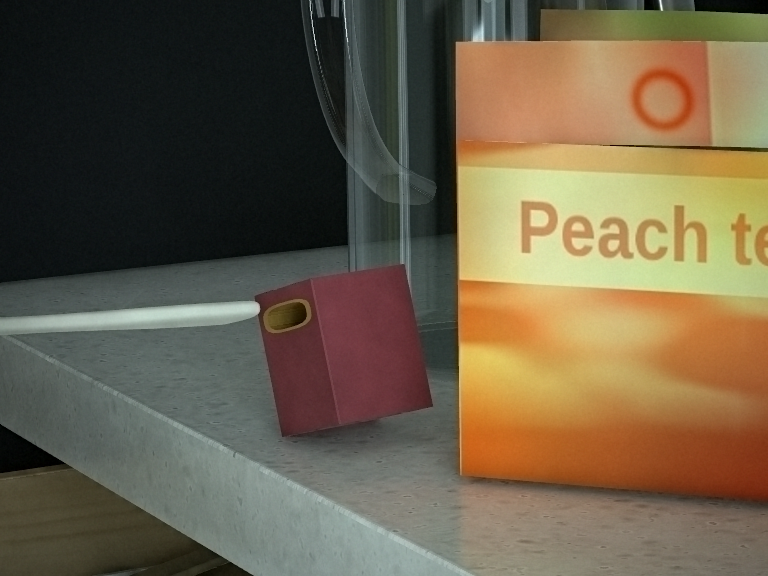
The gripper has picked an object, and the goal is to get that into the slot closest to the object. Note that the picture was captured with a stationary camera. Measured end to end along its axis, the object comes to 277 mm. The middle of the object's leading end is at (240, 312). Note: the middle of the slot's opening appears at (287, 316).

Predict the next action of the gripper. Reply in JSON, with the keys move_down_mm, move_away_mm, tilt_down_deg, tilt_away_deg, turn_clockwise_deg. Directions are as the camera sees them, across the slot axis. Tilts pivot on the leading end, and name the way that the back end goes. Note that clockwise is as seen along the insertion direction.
{"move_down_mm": 3.5, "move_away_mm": 1.1, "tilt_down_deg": 4, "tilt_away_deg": 14, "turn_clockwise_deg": 0}
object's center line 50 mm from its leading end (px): (129, 319)
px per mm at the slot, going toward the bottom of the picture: 3.0
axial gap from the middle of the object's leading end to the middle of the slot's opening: 18 mm
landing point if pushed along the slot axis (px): (287, 305)
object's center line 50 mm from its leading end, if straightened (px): (107, 333)
